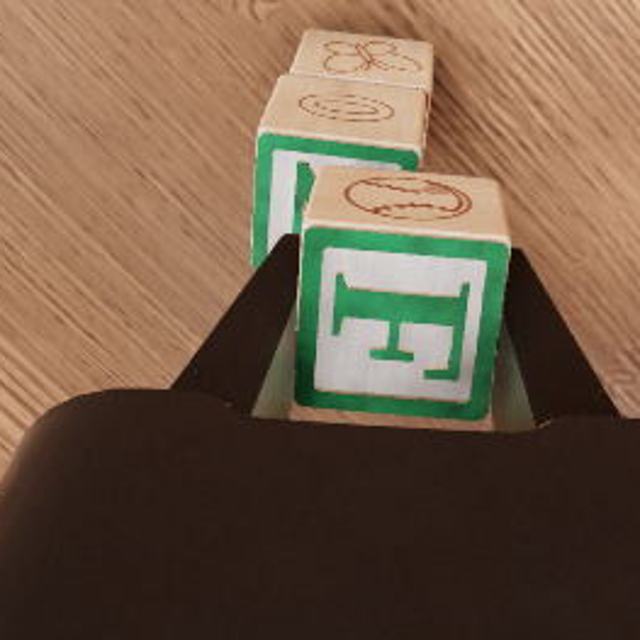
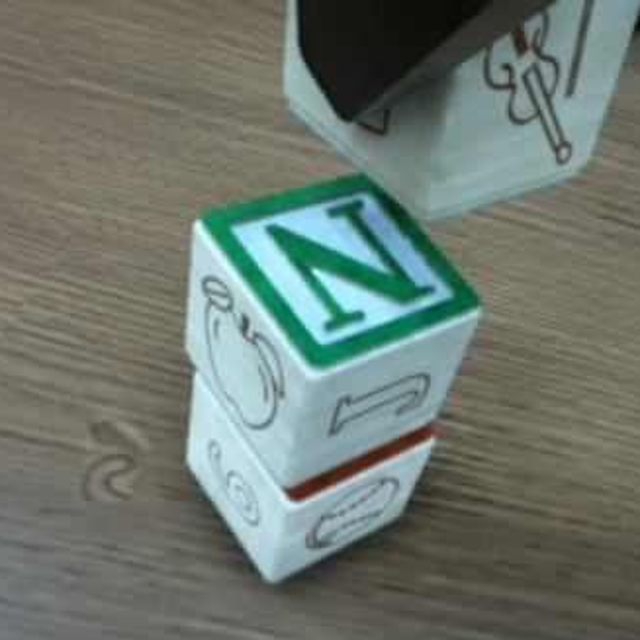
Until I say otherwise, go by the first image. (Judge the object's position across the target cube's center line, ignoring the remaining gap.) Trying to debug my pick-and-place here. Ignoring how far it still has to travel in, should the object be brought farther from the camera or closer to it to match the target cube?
Farther
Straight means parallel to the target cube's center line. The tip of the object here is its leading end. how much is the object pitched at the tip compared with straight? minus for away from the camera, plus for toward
-9°
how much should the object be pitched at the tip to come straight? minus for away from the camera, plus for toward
+9°
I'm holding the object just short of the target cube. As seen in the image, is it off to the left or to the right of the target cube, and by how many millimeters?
To the right, 13.0 mm
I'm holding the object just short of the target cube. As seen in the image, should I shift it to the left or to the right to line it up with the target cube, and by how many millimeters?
To the left, 13.0 mm
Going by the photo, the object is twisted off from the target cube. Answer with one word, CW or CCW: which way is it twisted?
CCW
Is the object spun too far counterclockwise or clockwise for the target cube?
Counterclockwise
